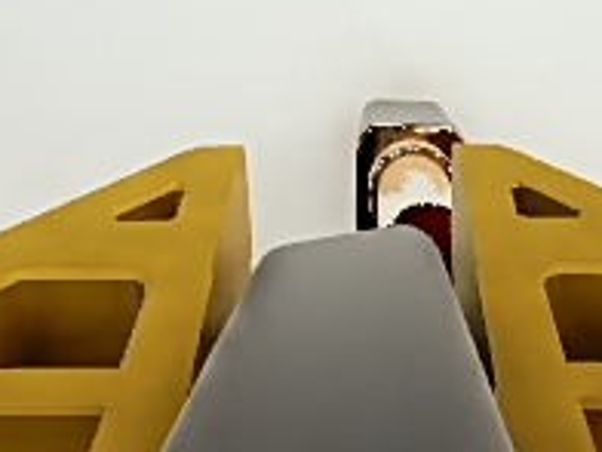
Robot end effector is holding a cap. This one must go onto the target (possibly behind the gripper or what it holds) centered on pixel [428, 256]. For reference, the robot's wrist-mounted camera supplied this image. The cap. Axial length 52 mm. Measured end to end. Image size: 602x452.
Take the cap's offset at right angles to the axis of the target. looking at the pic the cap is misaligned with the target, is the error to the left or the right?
to the left

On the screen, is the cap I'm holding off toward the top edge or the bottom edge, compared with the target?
bottom

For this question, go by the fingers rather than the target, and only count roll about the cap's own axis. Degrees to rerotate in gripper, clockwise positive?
+9°

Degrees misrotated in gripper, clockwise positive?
-9°

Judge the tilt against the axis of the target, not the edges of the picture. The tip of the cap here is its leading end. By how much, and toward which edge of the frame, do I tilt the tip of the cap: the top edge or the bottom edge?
2° toward the top edge
